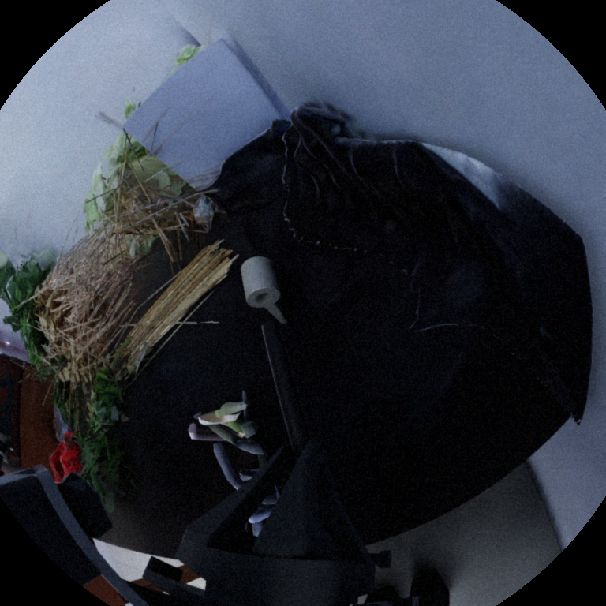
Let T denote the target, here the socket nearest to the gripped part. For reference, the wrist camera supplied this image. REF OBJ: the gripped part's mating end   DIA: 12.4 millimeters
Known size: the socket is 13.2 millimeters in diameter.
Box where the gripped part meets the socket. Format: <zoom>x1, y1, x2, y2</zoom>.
<zoom>210, 270, 350, 410</zoom>
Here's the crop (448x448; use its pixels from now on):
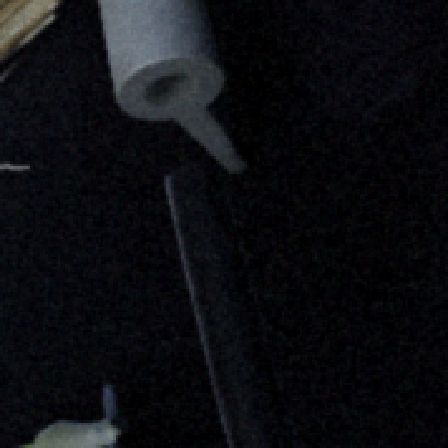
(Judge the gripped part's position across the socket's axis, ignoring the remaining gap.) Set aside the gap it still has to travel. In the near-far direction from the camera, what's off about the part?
It's too near the camera.
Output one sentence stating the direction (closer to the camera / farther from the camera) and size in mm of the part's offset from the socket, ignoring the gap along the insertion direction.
The part is 2.0 mm closer to the camera.
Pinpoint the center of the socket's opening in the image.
(171,90)
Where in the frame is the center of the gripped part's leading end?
(193,174)
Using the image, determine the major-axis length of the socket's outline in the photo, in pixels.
57
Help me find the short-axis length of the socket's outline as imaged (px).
30
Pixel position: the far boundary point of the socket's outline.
(174,105)
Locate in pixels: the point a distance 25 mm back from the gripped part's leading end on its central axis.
(219,282)
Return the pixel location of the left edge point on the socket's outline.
(143,97)
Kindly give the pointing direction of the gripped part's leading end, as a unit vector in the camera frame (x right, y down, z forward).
[-0.27, -0.82, 0.50]
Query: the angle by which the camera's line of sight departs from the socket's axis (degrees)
56.9
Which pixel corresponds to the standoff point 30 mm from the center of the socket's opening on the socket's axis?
(199,205)
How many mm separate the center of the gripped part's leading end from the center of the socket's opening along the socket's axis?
23.6 mm
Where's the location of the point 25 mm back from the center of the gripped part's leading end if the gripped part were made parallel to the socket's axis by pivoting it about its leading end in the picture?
(220,282)
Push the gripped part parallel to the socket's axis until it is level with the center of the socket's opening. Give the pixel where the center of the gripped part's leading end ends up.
(171,85)
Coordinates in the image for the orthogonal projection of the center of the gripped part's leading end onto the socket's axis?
(192,179)
